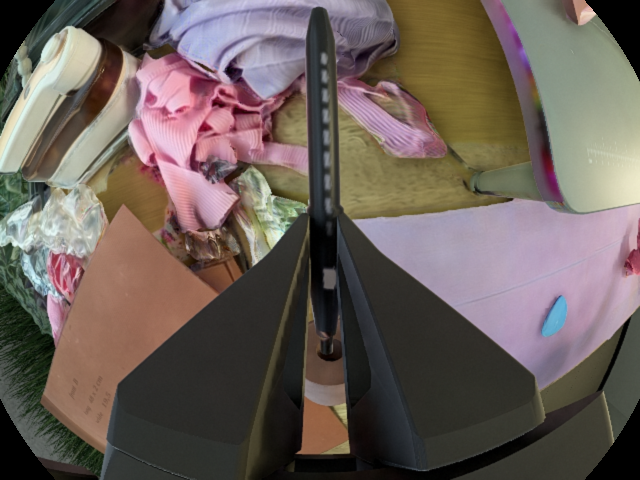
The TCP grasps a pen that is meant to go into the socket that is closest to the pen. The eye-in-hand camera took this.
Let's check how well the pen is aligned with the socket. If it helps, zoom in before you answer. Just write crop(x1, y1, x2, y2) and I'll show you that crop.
crop(250, 270, 370, 390)
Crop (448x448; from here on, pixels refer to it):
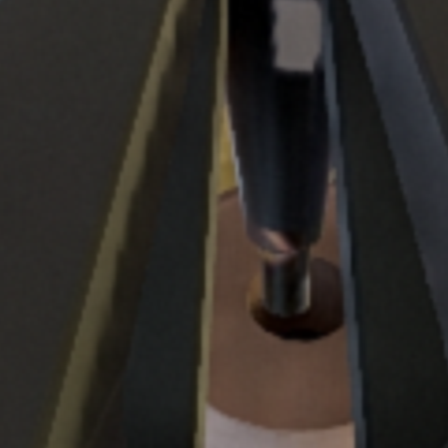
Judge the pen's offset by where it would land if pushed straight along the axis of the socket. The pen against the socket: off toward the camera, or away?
toward the camera
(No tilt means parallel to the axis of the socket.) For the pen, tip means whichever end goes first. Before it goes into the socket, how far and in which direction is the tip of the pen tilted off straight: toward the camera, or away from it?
16° toward the camera
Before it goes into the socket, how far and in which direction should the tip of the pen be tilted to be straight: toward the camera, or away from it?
16° away from the camera
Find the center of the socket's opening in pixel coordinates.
(300, 297)
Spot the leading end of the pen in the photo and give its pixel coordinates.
(286, 301)
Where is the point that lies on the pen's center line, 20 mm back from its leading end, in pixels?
(284, 170)
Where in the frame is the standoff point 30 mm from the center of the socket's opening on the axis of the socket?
(299, 145)
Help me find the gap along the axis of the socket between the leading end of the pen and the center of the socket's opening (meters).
0.0025
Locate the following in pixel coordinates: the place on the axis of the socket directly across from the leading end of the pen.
(300, 287)
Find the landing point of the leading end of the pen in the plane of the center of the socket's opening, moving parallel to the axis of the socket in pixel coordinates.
(286, 311)
